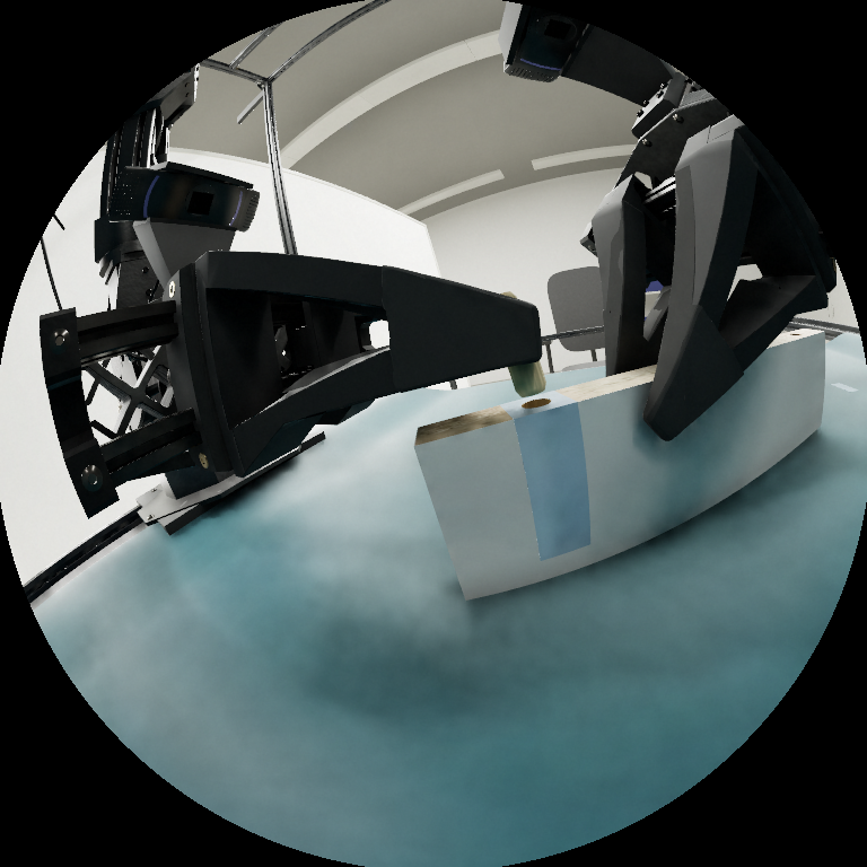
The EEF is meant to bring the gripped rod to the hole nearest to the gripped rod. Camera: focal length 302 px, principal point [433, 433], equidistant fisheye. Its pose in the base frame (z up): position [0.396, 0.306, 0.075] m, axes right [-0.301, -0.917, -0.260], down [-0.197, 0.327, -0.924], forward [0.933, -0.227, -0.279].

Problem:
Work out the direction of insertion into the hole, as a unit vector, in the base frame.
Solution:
[0.00, 0.00, -1.00]

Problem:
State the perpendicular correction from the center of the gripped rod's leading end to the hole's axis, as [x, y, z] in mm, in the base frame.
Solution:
[2.9, -2.5, 0.0]

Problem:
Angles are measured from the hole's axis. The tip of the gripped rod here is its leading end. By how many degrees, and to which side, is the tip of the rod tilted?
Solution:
6° to the right

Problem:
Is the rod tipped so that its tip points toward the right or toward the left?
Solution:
Its tip points toward the right.

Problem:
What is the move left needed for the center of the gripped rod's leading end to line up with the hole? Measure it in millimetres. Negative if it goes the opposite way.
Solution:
0

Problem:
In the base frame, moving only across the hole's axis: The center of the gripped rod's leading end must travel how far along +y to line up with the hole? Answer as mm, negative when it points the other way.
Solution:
-2

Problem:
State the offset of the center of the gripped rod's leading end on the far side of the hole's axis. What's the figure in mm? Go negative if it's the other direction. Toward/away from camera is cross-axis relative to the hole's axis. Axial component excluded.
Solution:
-4

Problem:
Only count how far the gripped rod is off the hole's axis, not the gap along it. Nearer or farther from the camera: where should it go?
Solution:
farther

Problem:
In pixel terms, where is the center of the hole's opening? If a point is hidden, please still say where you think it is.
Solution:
[536, 403]

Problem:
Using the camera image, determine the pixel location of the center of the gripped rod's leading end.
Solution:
[532, 392]

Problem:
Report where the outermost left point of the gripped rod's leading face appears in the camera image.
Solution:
[517, 397]

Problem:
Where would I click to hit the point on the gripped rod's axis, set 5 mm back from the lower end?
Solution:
[526, 373]

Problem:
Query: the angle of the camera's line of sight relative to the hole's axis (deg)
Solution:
75 deg

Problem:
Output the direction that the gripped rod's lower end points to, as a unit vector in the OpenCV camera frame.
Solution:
[0.36, 0.91, 0.22]

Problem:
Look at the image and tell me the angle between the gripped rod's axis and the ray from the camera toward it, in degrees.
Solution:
78 deg

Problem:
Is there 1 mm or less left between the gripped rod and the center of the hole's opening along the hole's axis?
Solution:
no

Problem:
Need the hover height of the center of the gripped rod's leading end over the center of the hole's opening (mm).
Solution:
4 mm

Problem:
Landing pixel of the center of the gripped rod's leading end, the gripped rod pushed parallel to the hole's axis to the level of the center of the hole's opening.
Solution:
[535, 407]

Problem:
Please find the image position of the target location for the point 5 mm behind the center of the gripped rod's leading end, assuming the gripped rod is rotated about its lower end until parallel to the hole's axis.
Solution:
[528, 372]

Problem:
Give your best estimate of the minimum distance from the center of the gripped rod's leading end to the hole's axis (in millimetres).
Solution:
4 mm
